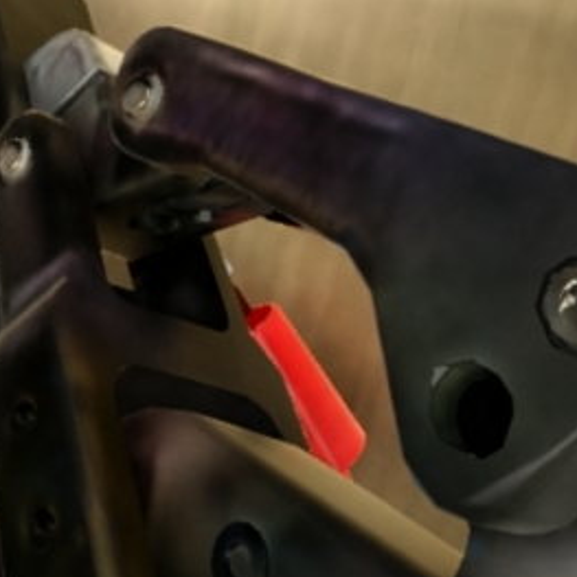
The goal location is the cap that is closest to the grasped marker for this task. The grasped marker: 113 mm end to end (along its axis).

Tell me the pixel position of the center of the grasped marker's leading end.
(246, 314)

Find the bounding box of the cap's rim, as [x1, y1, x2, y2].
[195, 305, 272, 357]

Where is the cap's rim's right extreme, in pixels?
(272, 306)

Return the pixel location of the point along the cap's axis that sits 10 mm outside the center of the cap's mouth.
(200, 273)

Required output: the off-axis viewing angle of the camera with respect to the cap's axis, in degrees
78°

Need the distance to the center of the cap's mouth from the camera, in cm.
16.1 cm

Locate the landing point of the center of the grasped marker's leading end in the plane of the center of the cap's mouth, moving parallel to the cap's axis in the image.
(249, 318)

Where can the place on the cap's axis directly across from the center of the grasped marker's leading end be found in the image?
(231, 326)

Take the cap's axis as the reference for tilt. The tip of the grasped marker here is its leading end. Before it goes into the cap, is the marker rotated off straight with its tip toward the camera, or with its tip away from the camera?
It's rotated with its tip away from the camera.

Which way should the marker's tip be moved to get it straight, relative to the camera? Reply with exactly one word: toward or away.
toward

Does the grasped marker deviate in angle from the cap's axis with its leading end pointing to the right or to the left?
Right

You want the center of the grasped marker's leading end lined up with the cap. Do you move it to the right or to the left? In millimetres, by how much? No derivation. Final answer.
Left, 2.9 mm

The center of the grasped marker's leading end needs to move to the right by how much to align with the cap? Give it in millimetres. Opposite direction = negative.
-2.9
